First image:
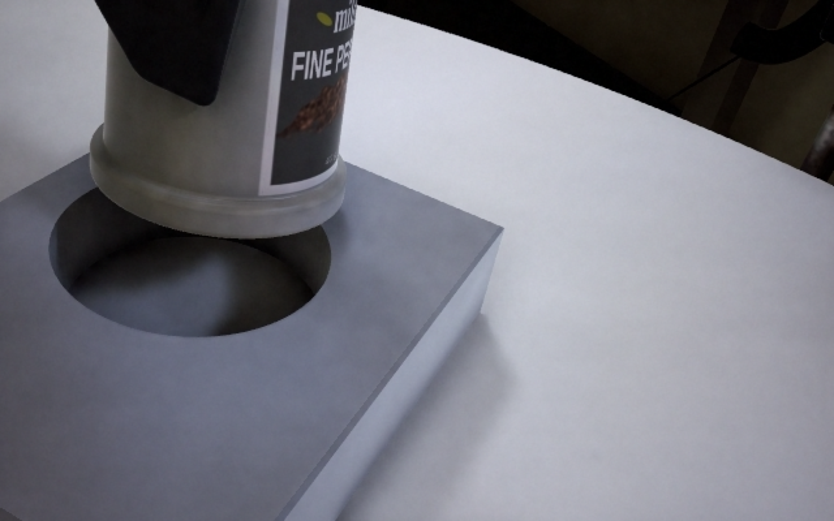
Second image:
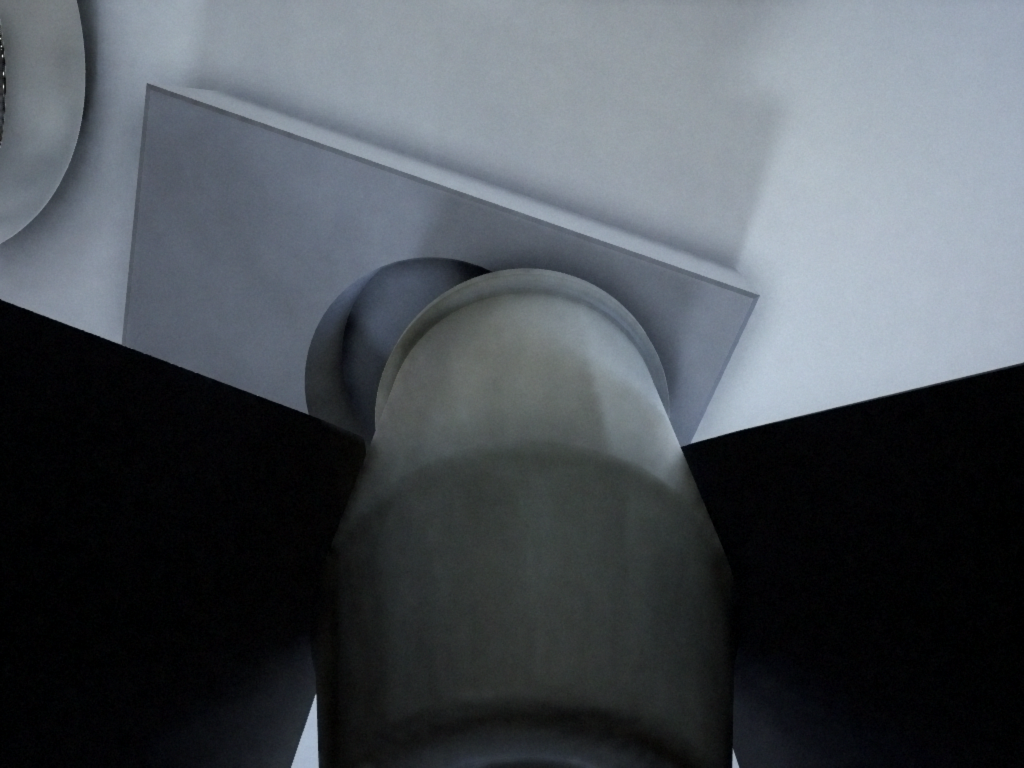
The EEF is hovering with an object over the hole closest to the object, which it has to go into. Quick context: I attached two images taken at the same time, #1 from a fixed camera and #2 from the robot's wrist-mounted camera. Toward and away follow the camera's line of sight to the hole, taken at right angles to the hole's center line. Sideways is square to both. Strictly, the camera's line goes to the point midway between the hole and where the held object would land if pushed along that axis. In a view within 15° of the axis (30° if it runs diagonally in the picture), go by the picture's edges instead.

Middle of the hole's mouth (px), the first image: [195, 242]
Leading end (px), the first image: [220, 179]
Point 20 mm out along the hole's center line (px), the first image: [195, 146]
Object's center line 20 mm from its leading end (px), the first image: [230, 78]
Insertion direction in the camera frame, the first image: [-0.17, 0.77, 0.61]
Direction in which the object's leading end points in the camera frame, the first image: [-0.20, 0.85, 0.49]
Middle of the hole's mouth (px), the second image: [436, 401]
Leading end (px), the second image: [521, 411]
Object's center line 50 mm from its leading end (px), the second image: [531, 628]
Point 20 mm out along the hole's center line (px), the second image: [401, 452]
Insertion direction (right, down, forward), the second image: [0.14, -0.34, 0.93]
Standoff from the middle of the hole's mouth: 4 mm
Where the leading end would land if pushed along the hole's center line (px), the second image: [524, 402]
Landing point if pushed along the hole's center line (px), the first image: [220, 196]
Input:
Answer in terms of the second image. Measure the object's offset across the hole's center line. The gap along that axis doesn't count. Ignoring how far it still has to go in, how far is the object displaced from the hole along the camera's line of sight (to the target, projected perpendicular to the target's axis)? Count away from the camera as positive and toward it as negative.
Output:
-7 mm
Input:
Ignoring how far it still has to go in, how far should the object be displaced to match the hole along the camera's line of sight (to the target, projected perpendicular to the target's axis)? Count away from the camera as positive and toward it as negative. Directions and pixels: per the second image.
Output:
+7 mm
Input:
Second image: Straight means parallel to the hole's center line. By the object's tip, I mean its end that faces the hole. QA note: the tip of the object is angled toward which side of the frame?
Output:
Left
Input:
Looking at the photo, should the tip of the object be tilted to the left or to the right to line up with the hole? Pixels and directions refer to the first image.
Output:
To the right.
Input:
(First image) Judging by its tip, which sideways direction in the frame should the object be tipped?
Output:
Right
